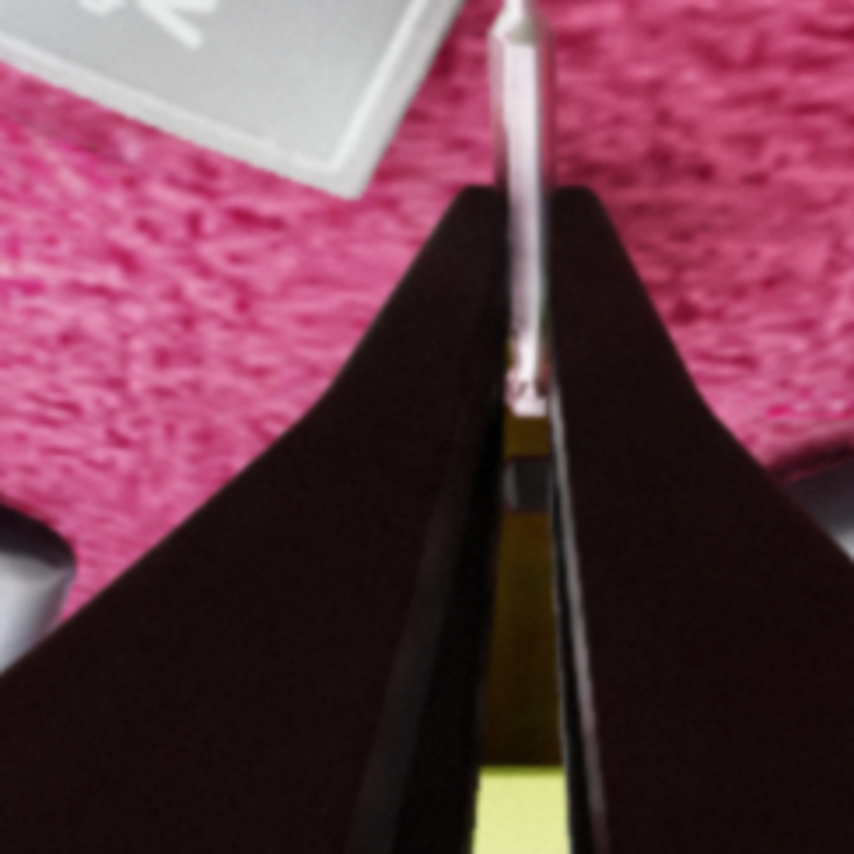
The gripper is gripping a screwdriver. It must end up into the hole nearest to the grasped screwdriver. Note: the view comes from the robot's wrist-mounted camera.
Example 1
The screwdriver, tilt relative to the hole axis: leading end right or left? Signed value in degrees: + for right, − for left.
0
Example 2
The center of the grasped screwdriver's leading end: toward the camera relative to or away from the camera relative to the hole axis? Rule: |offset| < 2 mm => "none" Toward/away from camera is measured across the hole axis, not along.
Away
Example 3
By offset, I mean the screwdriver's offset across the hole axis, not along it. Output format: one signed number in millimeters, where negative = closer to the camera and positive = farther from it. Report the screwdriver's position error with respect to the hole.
2.6
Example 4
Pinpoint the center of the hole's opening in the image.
(530, 483)
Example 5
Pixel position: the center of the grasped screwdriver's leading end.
(531, 401)
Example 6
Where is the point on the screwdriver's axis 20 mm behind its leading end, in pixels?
(526, 236)
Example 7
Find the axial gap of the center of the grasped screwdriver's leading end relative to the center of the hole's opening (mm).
8.6
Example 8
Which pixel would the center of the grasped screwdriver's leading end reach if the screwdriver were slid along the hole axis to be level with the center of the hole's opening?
(533, 460)
